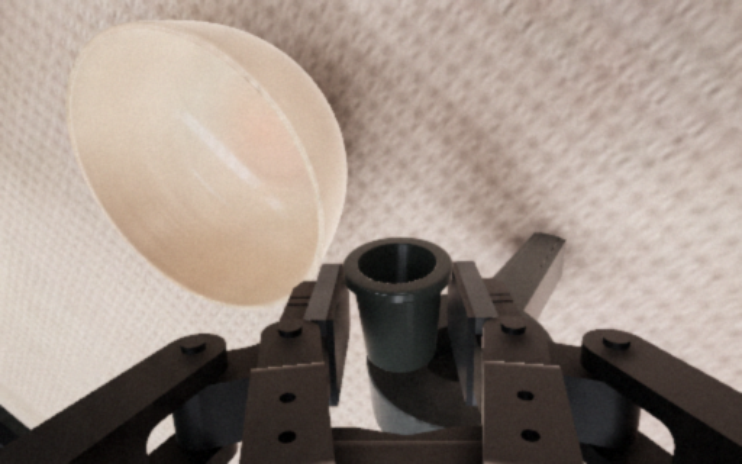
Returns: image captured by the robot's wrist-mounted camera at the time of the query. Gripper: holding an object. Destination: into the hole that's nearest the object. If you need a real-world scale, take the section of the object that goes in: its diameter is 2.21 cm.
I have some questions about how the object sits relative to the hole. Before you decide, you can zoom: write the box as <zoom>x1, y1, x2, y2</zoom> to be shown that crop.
<zoom>220, 114, 570, 464</zoom>
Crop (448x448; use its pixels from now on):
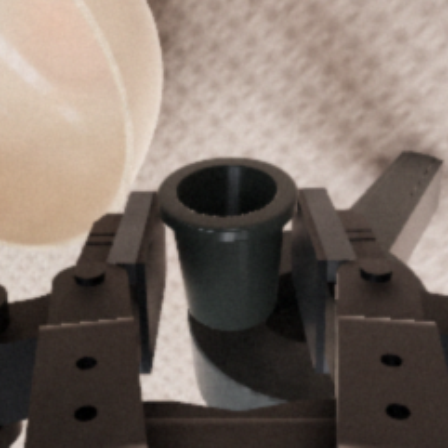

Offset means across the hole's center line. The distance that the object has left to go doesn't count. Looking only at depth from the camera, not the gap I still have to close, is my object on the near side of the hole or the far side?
It's on the near side.

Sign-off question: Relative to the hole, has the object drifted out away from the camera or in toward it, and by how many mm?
In toward the camera, 5.1 mm

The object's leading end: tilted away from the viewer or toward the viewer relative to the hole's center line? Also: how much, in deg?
4.7° toward

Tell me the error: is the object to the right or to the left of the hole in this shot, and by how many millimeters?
To the left, 17.8 millimeters

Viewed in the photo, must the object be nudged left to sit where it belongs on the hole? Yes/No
No
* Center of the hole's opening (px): [308, 304]
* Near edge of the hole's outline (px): [312, 342]
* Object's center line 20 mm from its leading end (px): [228, 230]
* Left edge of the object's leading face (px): [187, 303]
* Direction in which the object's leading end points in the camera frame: [0.06, 0.89, 0.46]
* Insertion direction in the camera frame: [0.09, 0.85, 0.53]
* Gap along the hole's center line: 5.7 mm
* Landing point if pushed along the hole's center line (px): [233, 321]
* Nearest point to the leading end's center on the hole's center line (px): [308, 286]
